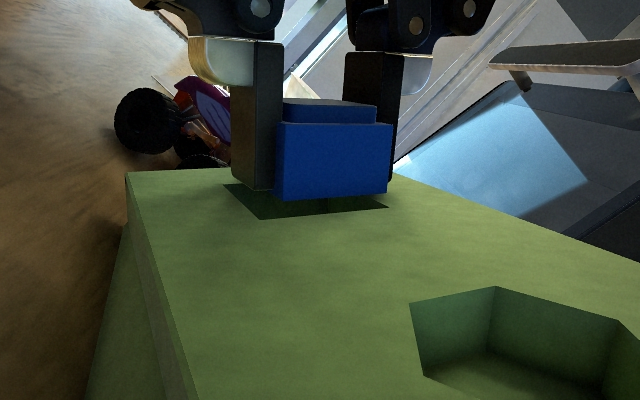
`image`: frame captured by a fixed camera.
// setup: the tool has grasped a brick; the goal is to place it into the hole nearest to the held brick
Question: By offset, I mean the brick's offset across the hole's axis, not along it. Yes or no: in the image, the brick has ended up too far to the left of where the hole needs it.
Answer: No
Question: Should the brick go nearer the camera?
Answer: Yes
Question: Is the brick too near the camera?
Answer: No
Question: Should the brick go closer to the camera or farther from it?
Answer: Closer
